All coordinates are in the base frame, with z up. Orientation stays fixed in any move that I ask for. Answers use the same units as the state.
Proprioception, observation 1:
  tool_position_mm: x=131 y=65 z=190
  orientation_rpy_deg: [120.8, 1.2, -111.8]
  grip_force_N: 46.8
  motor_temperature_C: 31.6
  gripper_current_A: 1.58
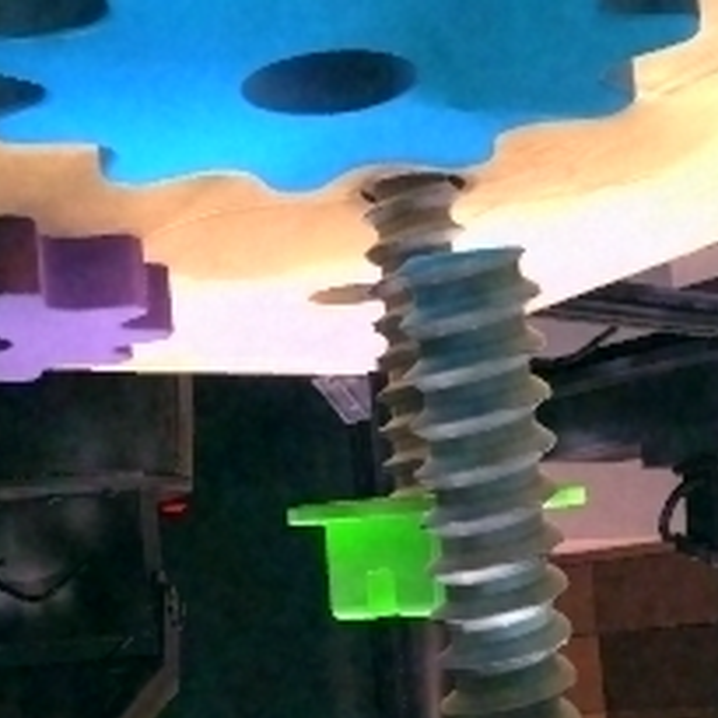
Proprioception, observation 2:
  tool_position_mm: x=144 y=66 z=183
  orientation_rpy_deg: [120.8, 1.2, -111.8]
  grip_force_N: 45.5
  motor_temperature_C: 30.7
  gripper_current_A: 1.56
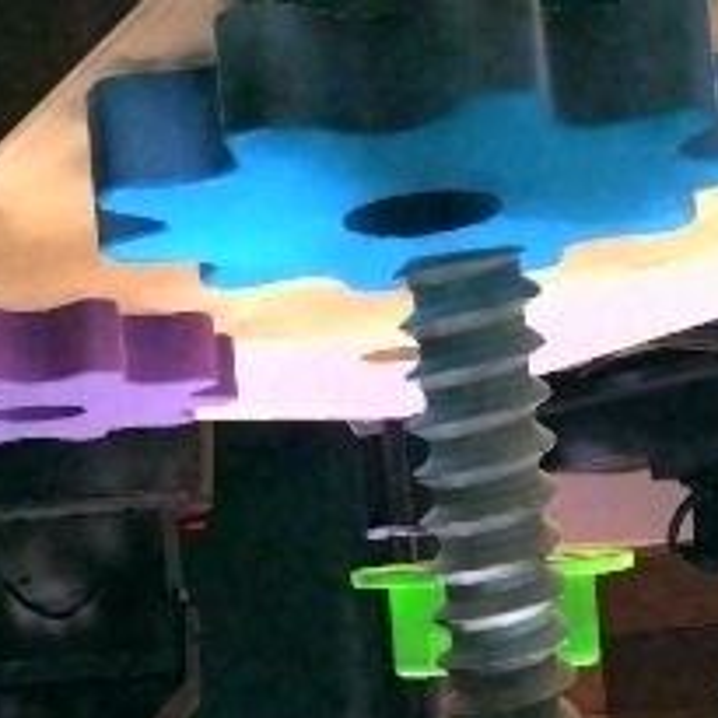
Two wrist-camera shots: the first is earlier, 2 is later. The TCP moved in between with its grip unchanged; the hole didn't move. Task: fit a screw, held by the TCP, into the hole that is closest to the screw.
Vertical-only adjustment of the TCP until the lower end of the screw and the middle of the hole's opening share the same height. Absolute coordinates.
x=144 y=66 z=179

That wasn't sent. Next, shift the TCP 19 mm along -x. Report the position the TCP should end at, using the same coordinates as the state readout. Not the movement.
x=125 y=66 z=183

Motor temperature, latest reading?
30.7 C
